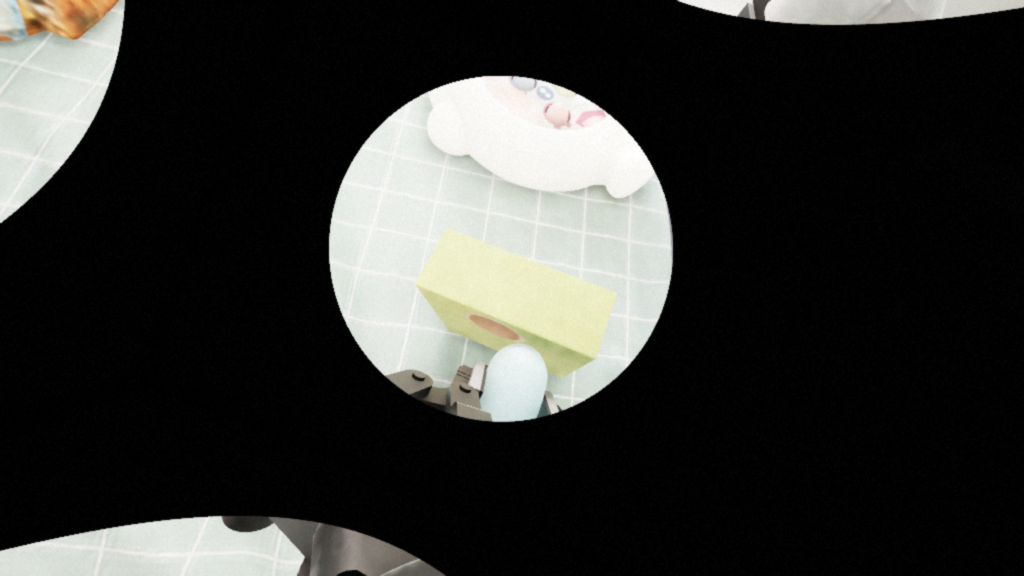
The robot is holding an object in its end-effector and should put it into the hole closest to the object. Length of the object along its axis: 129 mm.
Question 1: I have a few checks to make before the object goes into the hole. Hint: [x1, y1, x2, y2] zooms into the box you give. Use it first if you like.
[410, 240, 630, 460]
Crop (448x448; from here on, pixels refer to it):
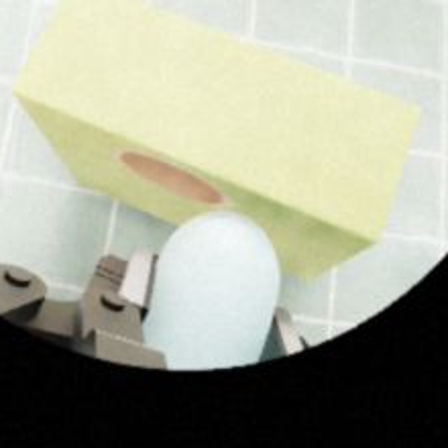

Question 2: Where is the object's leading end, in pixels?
(239, 215)

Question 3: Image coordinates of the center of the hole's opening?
(171, 179)

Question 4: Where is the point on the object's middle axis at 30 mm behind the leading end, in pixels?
(199, 330)

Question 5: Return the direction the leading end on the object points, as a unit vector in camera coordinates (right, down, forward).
[0.34, -0.85, 0.40]

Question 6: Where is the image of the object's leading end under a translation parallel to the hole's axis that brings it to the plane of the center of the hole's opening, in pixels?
(245, 201)

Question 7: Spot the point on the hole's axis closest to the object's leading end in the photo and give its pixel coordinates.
(165, 192)

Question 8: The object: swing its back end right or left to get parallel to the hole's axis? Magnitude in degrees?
left, 2°

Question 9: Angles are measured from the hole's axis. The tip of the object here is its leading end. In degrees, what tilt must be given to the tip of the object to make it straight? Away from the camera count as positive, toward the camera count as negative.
-4°

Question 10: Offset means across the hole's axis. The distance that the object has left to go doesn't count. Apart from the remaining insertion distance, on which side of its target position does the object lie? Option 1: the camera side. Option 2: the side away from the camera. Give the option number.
1
